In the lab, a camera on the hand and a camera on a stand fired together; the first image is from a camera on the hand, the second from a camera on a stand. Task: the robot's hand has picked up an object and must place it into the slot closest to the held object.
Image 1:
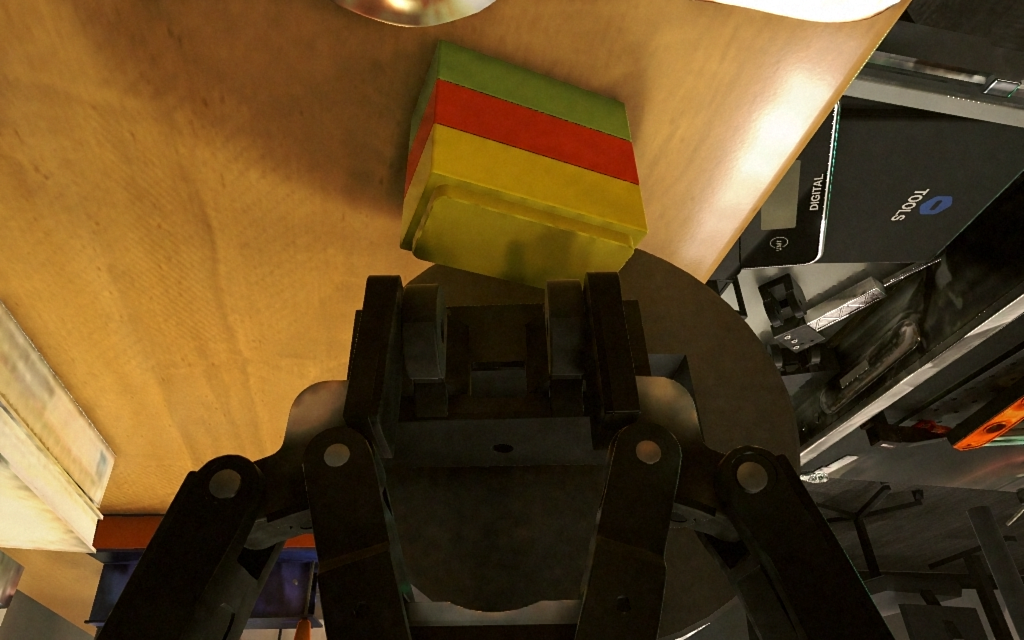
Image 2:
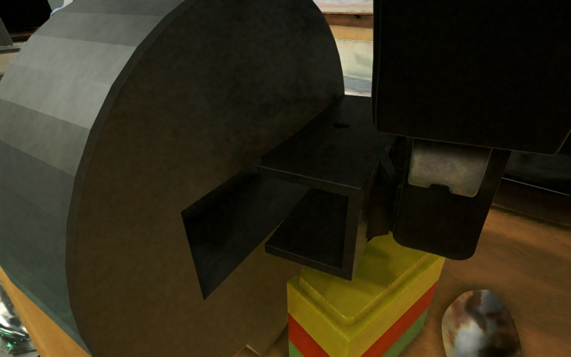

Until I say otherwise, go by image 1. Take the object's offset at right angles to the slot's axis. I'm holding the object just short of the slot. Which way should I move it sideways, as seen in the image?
Right.
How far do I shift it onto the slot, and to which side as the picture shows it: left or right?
20 mm to the right
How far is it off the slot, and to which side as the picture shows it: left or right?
20 mm to the left
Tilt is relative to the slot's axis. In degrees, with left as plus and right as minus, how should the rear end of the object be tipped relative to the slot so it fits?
-6°
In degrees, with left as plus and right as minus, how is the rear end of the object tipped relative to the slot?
+6°
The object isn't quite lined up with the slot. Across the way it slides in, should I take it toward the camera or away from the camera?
away
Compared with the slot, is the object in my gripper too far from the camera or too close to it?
It's too close to the camera.
